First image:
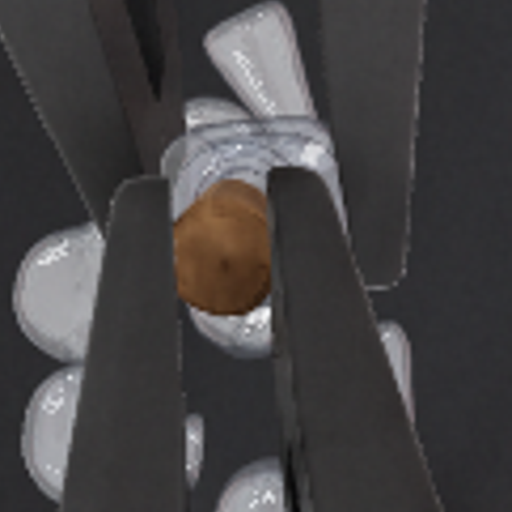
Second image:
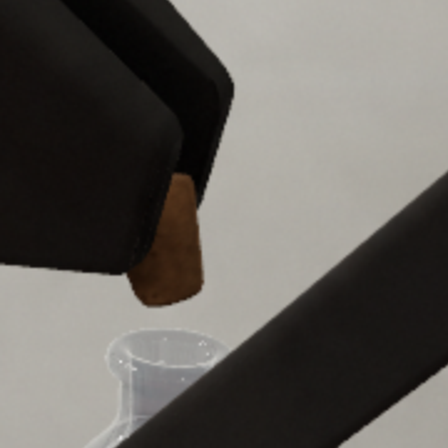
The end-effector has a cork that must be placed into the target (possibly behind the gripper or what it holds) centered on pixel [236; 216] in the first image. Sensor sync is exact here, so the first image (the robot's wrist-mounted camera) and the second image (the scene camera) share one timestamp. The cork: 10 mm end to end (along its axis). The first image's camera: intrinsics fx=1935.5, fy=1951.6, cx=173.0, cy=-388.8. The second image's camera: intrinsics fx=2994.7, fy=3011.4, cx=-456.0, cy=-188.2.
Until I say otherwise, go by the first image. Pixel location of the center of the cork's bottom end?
[236, 212]
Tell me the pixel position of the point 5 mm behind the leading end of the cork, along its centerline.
[227, 238]
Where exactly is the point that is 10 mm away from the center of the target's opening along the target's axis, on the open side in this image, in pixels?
[216, 215]
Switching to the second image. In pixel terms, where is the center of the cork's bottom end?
[173, 301]
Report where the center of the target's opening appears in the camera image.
[171, 349]
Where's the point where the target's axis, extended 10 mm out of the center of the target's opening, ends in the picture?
[177, 231]
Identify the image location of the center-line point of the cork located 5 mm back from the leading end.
[157, 240]
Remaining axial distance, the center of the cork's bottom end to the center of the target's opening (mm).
4 mm
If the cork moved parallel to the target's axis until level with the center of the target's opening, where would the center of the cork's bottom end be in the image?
[170, 351]
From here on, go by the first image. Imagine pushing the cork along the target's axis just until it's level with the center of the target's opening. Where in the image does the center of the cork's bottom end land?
[244, 212]
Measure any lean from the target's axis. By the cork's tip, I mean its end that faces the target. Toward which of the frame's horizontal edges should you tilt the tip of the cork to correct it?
Toward the bottom edge
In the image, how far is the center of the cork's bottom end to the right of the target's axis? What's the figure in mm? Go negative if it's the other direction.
1
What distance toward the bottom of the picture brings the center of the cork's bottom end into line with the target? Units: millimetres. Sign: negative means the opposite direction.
0
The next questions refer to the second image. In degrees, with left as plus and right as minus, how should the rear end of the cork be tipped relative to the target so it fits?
-17.8°
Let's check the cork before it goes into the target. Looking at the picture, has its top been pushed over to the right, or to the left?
Left
